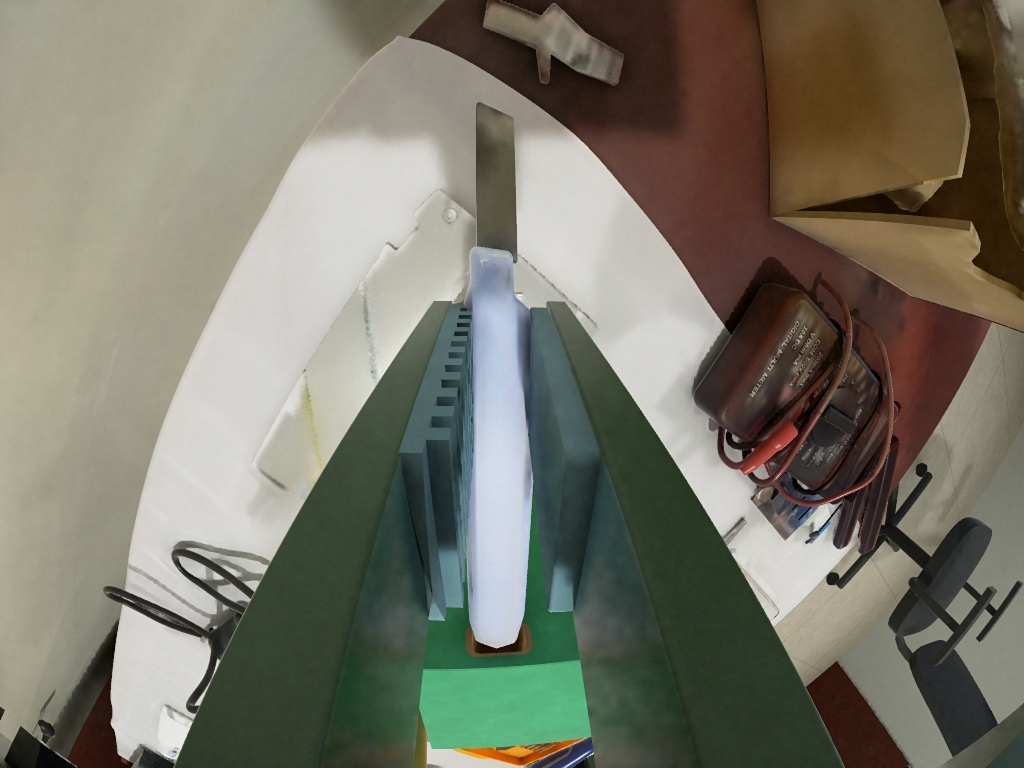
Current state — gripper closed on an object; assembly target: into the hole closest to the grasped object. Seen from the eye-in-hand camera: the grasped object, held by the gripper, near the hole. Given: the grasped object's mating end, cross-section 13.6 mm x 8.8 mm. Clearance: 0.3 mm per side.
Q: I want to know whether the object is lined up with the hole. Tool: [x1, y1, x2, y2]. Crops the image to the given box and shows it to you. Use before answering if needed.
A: [380, 490, 570, 680]
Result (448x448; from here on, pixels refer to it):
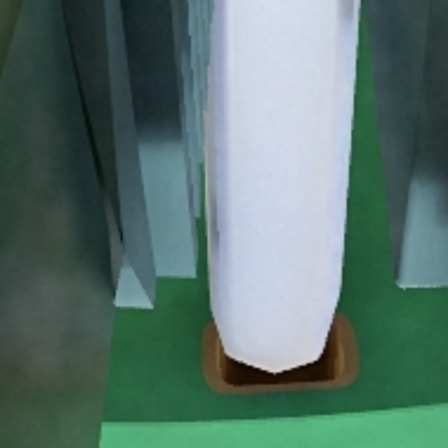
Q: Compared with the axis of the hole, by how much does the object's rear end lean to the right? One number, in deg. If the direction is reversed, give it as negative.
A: 1
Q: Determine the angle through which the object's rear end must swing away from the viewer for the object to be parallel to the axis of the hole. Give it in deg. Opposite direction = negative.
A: -1
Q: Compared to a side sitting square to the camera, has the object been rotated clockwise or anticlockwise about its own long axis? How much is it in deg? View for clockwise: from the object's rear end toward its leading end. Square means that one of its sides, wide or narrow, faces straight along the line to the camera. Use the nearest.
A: anticlockwise, 6°
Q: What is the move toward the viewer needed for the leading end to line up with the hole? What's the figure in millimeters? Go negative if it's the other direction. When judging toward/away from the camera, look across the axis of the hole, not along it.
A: -1
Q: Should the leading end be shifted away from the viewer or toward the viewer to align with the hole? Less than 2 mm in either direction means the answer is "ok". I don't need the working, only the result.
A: ok
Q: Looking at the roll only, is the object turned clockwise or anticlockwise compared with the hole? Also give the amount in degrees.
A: anticlockwise, 2°
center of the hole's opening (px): [279, 351]
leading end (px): [277, 351]
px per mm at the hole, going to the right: 8.9
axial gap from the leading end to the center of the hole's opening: 1 mm
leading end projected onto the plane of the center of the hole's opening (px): [277, 355]
